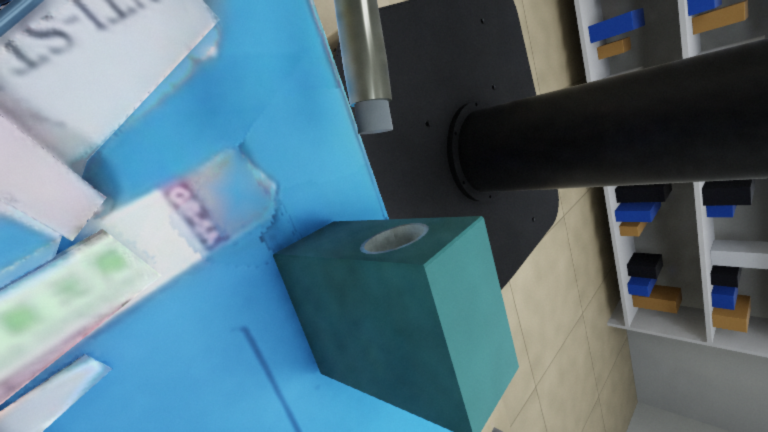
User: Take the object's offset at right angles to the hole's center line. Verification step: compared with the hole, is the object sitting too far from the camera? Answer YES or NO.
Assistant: NO
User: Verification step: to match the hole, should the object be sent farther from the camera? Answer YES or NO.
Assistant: YES
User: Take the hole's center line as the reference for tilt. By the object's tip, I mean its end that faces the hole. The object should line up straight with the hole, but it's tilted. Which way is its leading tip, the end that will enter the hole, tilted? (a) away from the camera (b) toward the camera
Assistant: b
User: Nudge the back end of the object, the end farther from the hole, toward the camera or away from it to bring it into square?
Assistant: Toward the camera
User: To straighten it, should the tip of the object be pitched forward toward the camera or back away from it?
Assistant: The tip should be pitched back away from the camera.
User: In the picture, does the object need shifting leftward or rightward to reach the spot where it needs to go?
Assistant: It needs shifting leftward.
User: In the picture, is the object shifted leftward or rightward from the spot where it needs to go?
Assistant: It's shifted rightward.
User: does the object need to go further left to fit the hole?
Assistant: yes
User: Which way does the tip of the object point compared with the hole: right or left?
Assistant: Left
